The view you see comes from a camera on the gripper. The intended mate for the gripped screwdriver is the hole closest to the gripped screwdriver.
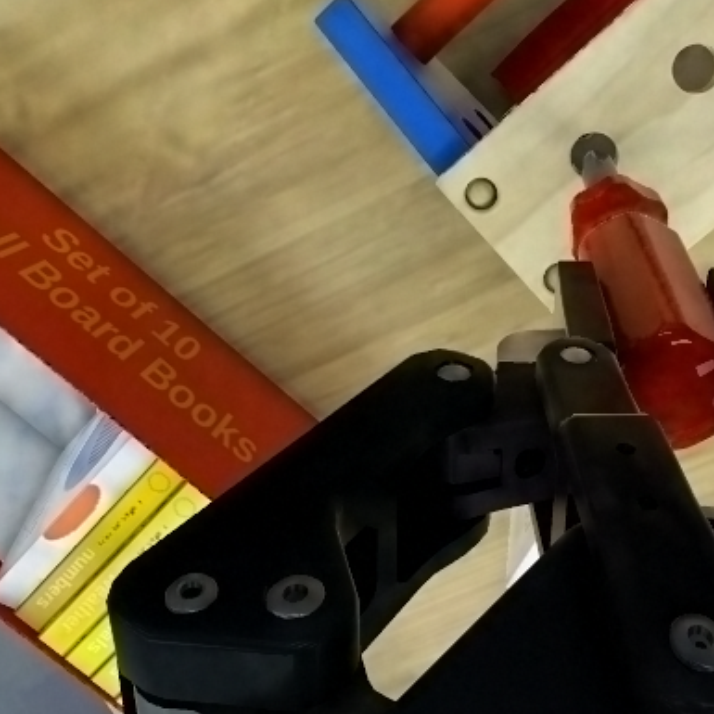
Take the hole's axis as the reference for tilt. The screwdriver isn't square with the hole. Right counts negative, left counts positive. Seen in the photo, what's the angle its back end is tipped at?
-3°
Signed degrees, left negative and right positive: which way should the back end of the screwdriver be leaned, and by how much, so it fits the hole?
-3°
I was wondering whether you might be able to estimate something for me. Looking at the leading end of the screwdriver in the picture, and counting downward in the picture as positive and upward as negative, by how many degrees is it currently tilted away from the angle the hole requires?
-9°
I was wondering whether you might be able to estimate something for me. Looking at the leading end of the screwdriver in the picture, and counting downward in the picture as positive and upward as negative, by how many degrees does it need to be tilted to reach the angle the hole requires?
+9°
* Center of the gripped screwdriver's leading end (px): [593, 156]
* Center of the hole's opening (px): [594, 156]
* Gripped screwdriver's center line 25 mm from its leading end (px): [602, 183]
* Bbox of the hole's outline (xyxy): [570, 132, 618, 179]
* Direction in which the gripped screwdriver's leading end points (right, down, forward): [-0.01, -0.39, 0.92]
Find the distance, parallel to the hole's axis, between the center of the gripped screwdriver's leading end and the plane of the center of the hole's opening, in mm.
Hard to tell when looking along the axis: roughly 0 to 23 mm. A side view would help.
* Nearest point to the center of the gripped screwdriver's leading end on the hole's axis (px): [594, 157]
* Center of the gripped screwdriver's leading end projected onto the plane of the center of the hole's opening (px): [592, 155]
